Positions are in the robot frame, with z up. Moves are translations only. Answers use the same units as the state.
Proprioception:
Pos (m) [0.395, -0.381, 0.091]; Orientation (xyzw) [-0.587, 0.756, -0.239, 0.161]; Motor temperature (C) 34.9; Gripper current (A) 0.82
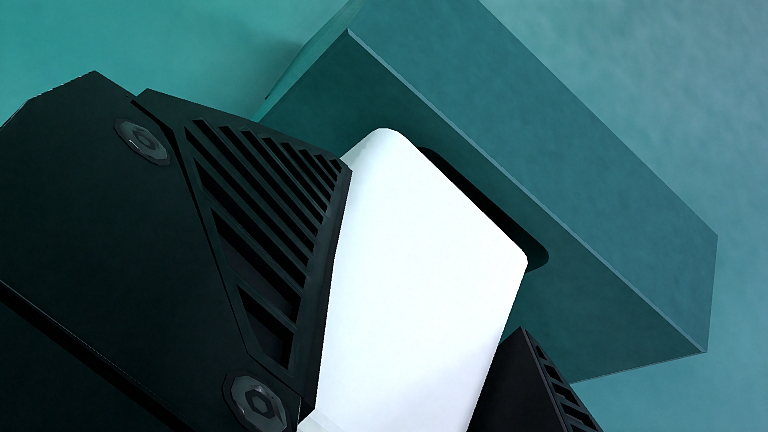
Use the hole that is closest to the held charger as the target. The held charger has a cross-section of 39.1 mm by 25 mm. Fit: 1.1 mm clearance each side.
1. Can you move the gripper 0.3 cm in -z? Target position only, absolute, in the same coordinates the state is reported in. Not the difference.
[0.395, -0.381, 0.088]

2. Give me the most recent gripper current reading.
0.82 A
